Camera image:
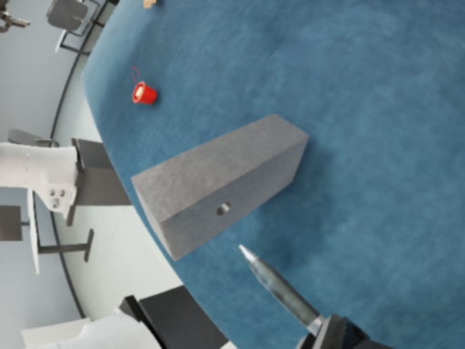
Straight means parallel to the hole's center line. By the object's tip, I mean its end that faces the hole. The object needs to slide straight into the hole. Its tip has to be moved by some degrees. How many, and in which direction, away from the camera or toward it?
6 degrees, toward the camera.
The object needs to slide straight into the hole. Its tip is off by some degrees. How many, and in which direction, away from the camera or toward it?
6 degrees, away from the camera.
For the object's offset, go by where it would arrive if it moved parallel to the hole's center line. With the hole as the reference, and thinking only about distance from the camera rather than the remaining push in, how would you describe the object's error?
Further from the camera than the target
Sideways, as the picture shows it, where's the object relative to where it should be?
Too far left
